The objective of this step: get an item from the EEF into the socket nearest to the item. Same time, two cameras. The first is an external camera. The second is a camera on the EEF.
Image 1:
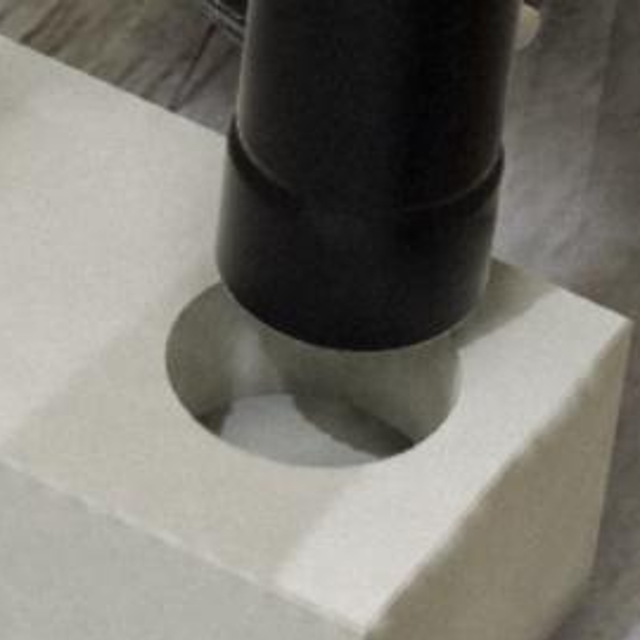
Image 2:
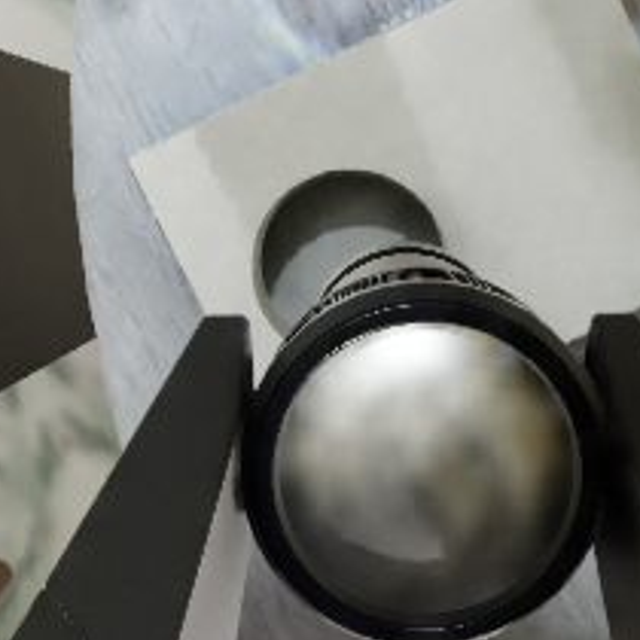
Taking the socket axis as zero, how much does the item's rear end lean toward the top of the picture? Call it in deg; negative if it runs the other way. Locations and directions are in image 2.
-0.6
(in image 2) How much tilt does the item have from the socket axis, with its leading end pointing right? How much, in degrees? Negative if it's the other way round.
-0.1
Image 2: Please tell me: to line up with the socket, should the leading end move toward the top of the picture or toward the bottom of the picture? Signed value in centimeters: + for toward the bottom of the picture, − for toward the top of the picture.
-0.96
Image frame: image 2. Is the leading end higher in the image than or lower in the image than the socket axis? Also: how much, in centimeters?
lower, 0.96 cm
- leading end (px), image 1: x=350, y=263
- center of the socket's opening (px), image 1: x=313, y=364
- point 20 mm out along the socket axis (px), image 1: x=331, y=214
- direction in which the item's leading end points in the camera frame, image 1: [-0.09, 0.72, 0.69]
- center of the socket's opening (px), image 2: x=350, y=267
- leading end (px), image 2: x=405, y=333
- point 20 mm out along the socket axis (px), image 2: x=347, y=276
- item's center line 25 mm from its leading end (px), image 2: x=408, y=354
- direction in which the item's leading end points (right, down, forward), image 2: [-0.06, -0.11, 0.99]
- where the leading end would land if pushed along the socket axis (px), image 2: x=404, y=331
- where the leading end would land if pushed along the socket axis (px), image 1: x=348, y=284
